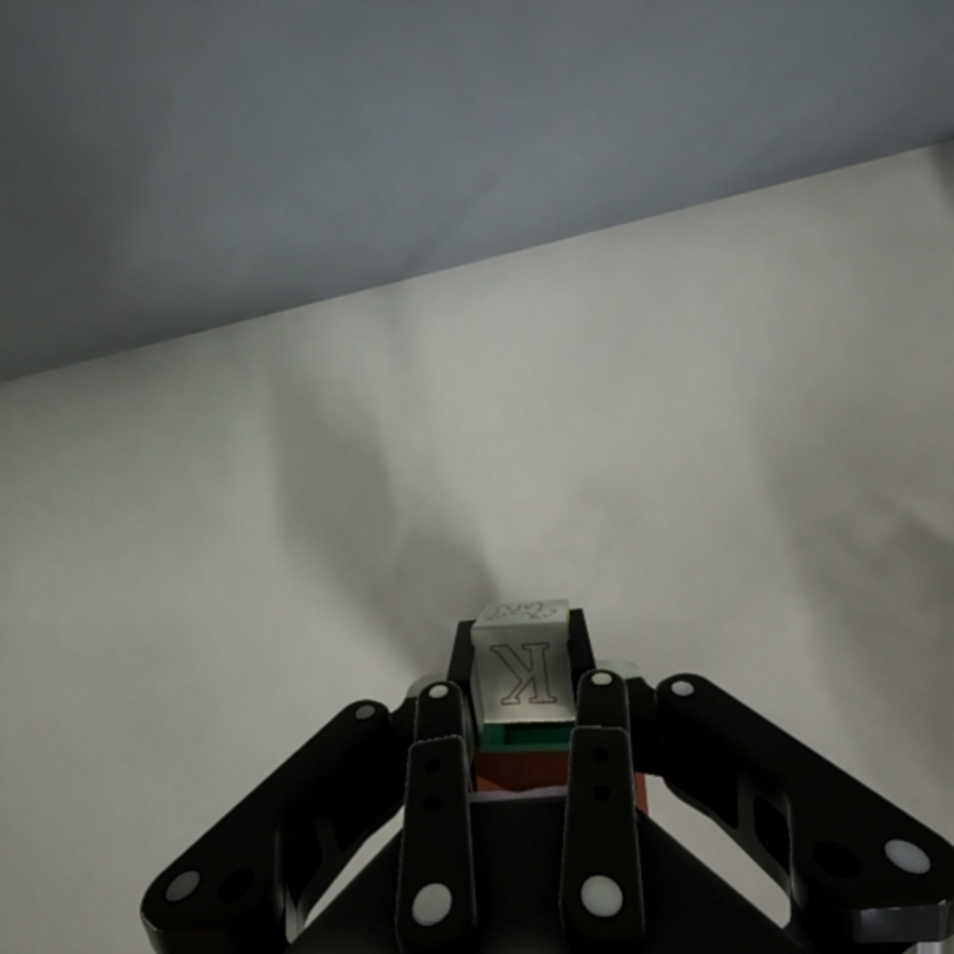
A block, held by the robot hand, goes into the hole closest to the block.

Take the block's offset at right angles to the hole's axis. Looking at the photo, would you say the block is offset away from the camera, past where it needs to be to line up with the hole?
No

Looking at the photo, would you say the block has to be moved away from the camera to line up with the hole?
Yes

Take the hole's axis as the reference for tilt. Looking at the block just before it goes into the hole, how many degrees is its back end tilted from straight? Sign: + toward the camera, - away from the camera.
-12°

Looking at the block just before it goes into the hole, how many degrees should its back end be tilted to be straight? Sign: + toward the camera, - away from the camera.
+12°

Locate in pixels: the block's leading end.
[534, 701]

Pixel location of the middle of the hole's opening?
[537, 713]

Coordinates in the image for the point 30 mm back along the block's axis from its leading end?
[522, 612]

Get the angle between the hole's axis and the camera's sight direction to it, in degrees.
54 deg

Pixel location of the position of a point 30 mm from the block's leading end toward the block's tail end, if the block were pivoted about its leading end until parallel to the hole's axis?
[522, 618]

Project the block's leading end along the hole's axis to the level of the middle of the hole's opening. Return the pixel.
[538, 733]
